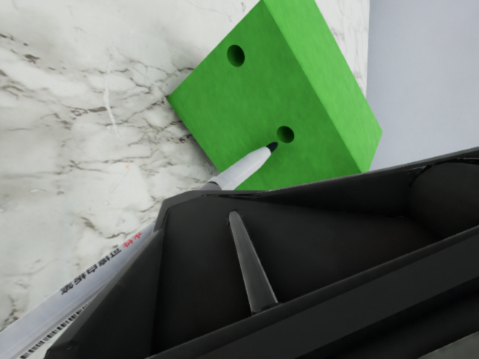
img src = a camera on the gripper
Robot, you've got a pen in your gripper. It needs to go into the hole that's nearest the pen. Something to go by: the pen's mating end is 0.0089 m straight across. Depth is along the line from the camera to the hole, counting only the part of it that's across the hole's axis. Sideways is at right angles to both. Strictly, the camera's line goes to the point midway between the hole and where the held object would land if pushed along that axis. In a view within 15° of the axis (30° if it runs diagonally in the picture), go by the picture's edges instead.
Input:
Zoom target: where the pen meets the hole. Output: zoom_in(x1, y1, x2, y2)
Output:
zoom_in(230, 100, 330, 200)
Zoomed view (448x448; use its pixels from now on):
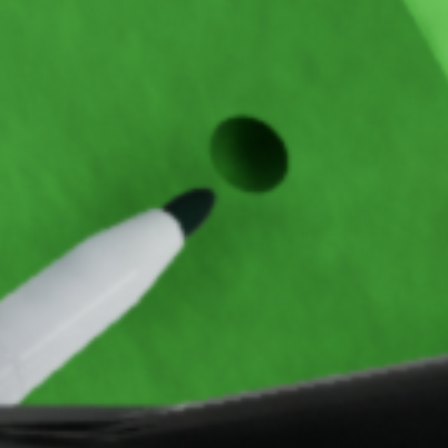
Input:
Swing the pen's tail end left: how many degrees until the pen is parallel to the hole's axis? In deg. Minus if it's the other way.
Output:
-9
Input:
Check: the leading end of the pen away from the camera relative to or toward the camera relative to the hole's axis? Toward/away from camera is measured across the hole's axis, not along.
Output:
Away
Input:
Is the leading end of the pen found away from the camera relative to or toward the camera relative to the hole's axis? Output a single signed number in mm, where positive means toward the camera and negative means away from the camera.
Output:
-4.0
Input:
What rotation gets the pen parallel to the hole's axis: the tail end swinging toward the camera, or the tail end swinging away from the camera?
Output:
Toward
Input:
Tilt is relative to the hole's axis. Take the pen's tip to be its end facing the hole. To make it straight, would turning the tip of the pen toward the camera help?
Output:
No
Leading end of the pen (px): (212, 193)
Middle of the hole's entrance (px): (248, 155)
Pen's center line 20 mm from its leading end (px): (97, 281)
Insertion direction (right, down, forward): [0.52, -0.57, 0.64]
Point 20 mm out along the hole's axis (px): (170, 245)
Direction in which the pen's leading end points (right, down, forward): [0.68, -0.54, 0.50]
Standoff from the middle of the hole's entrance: 4.3 mm
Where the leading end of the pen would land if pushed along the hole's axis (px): (227, 175)
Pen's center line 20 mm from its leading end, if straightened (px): (130, 286)
